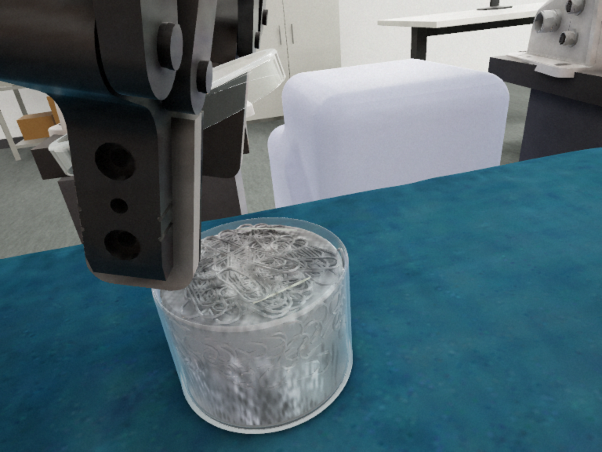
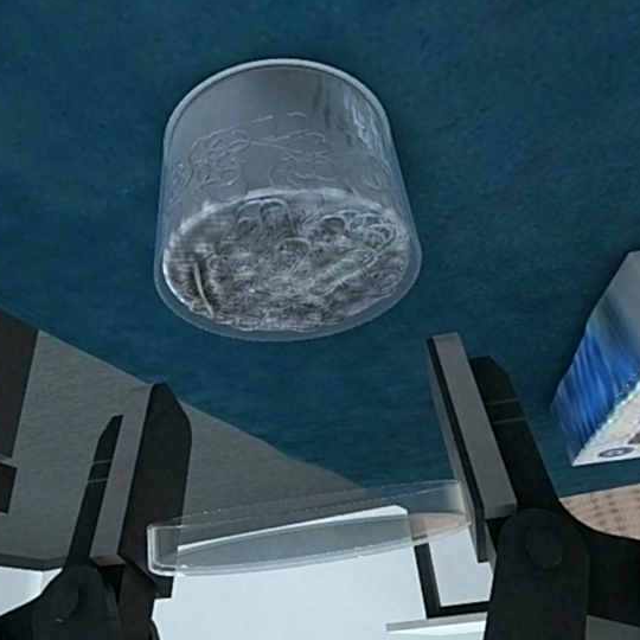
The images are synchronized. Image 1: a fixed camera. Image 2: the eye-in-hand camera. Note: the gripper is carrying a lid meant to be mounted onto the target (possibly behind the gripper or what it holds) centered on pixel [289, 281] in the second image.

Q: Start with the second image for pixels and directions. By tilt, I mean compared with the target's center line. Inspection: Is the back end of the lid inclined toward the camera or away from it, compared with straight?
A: The back end is inclined 15° away from the camera.

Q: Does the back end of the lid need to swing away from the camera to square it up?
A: No

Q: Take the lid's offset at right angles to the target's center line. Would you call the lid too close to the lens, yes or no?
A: No

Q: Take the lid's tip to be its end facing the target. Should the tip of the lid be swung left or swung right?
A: It should be swung right.

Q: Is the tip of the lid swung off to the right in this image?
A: No.

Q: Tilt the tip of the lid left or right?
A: Right
